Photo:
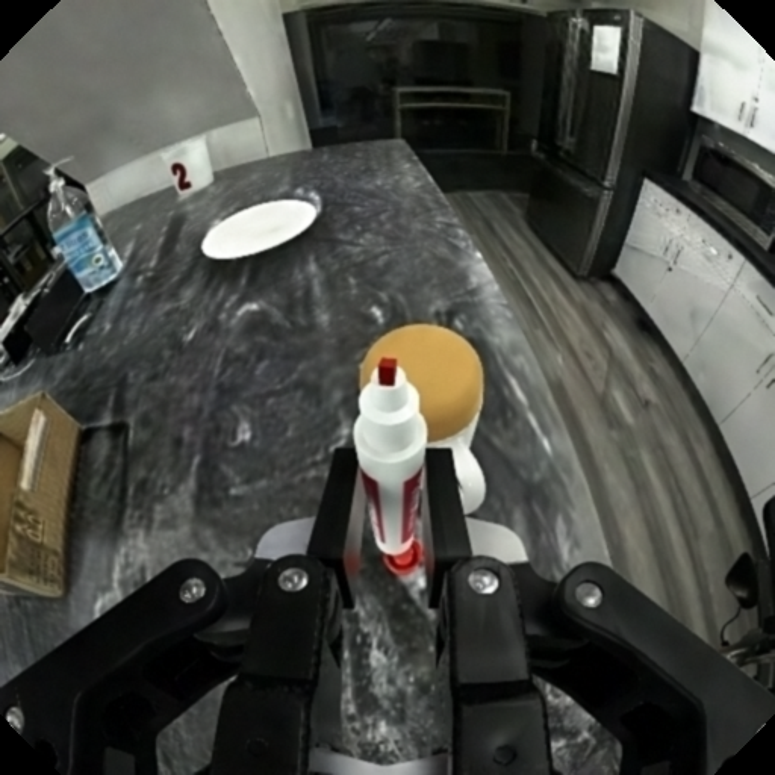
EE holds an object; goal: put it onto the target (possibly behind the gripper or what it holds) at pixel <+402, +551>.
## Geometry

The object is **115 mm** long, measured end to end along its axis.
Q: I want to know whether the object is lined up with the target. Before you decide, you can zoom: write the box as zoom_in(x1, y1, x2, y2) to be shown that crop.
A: zoom_in(280, 460, 440, 620)
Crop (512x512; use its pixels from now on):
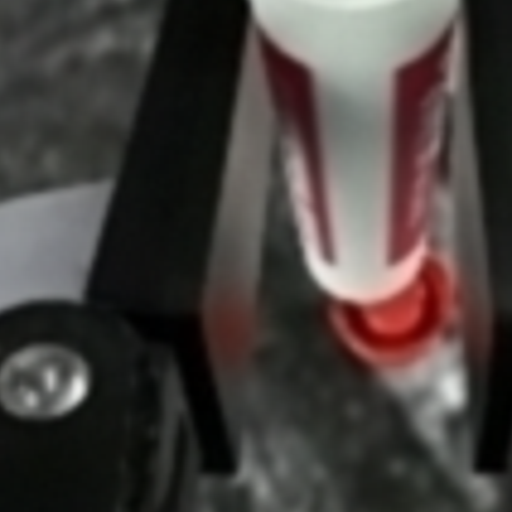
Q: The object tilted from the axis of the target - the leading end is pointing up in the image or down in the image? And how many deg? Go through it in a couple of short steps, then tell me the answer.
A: Leading end at x=364, y=247
50 mm back along its center line: x=359, y=122
If it were straight, that would be at x=343, y=146
The difference has a component of 23.1 px up in the image
At about 9.06 px/mm, that's 23.1 / 9.06 = 2.5 mm
Its top leans asin(2.5 / 50) = 3° that way, so its leading end points down in the image
=> Down, 3°
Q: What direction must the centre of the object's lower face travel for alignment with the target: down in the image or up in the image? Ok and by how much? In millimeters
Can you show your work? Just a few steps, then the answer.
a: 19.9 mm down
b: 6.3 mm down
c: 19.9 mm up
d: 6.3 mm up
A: Leading end at x=364, y=247, target at x=389, y=291
Gap along the axis ≈ 2.2 mm
Pushed straight on, it lands at x=364, y=250
Its miss has a component of 41.2 px up in the image
Scale that way ≈ 6.58 px/mm
Offset = 41.2 / 6.58 = 6.3 mm
=> b
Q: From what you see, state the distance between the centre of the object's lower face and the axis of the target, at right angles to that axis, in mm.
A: 7.2 mm
